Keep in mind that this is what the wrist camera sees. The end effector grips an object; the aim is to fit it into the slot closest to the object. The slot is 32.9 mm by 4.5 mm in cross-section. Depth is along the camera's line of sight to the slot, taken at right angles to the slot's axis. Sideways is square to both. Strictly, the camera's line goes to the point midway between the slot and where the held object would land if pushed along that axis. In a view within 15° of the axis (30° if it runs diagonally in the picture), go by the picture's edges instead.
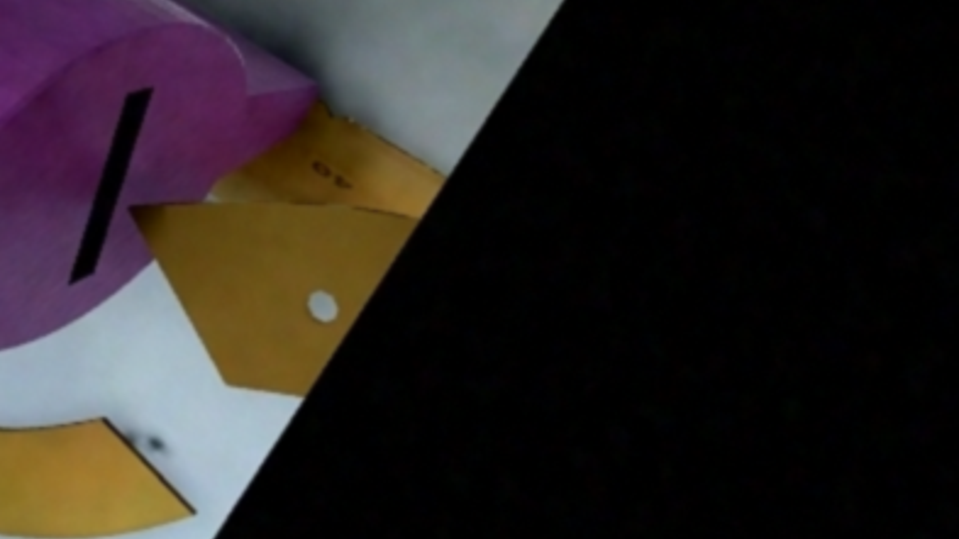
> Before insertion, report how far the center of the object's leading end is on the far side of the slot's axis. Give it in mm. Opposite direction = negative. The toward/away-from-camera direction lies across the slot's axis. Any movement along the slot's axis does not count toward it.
4
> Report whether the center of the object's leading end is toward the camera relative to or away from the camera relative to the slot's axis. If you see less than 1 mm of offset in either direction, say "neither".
Away
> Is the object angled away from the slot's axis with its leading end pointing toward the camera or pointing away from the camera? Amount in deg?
1° toward
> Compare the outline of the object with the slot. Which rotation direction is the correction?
Counterclockwise
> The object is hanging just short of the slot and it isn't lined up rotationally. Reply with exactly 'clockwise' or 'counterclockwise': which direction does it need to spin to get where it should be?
counterclockwise
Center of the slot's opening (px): (109, 189)
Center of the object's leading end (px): (129, 205)
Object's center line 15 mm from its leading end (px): (220, 263)
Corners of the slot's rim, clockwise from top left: (127, 93), (154, 86), (93, 273), (67, 286)
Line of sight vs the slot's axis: 62°
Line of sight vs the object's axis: 64°
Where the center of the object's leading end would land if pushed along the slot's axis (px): (119, 199)
